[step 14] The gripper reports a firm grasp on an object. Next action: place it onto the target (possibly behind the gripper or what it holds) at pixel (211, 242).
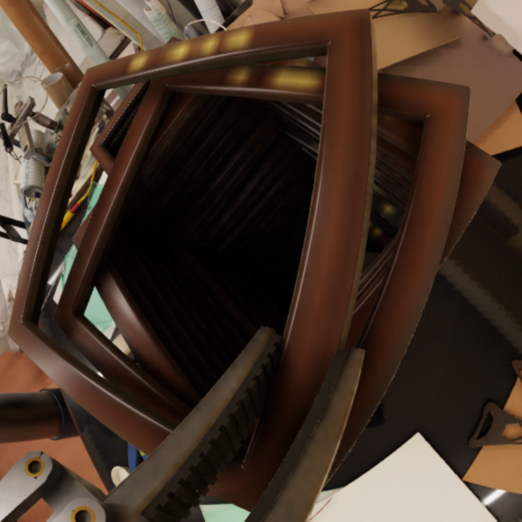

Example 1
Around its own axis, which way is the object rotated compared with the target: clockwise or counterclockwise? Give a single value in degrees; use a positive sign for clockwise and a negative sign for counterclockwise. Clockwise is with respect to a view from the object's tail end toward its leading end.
-11
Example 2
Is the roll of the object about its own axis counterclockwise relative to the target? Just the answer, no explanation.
Yes
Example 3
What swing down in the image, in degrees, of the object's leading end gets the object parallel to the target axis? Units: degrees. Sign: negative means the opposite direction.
0
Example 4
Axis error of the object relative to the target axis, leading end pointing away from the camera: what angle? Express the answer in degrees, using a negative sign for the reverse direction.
1
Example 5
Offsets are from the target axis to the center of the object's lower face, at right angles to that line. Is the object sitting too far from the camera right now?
Yes
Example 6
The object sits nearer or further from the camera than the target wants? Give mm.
Further, 23 mm.
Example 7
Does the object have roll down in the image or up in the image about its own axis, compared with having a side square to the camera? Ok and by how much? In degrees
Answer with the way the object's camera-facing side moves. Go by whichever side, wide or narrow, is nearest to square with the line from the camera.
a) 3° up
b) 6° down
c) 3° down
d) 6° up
d
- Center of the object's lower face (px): [157, 224]
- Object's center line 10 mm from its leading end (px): [142, 219]
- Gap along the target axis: 11 mm
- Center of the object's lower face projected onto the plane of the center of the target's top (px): [172, 230]
